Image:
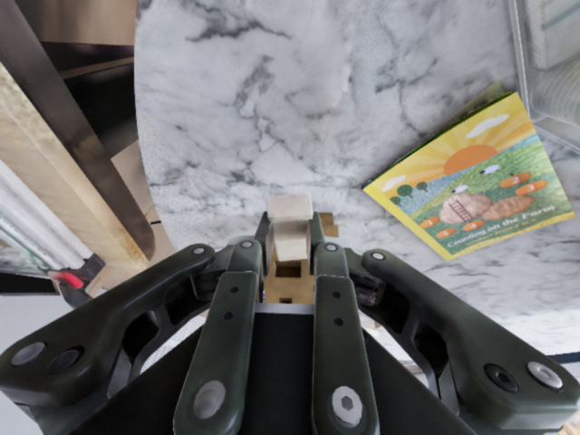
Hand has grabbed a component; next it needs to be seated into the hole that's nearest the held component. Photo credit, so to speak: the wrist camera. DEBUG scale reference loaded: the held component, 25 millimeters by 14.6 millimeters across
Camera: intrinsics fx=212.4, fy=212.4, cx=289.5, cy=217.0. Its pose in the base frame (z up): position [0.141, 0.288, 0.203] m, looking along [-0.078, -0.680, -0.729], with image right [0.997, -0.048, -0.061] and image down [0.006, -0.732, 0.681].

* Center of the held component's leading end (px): x=292, y=252
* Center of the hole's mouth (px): x=287, y=268
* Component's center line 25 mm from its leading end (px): x=291, y=240
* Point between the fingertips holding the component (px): x=291, y=225
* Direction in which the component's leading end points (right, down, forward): [0.03, 0.49, 0.87]

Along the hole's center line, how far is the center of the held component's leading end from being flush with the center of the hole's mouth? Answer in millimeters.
Can't tell exactly from this far: roughly 17 to 39 mm. A closer look would settle it.
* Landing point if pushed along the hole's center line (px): x=293, y=259

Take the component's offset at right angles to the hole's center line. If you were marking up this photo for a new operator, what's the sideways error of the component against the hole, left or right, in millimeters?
Right, 8 mm

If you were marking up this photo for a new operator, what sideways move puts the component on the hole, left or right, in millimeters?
Left, 8 mm

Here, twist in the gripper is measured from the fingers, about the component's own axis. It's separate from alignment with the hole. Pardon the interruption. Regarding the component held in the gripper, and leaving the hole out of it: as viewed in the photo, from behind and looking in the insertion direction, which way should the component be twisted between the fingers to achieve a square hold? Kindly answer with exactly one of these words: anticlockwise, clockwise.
clockwise

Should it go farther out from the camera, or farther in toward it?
Farther in toward the camera, 7 mm.

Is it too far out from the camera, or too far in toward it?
Too far out from the camera, 7 mm.

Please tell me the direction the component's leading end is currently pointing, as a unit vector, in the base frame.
[-0.03, -0.95, -0.30]

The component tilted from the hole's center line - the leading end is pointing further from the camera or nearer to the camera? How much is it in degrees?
0.1 deg nearer

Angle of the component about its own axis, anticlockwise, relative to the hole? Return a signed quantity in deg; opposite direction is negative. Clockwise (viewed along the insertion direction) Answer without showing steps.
7.6

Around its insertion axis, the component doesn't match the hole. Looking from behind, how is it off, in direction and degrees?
Counter-clockwise by 7.6°

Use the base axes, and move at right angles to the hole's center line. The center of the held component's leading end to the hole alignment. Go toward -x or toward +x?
-x

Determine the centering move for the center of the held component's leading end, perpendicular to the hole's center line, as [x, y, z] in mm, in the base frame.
[-5.9, -2.7, 8.5]
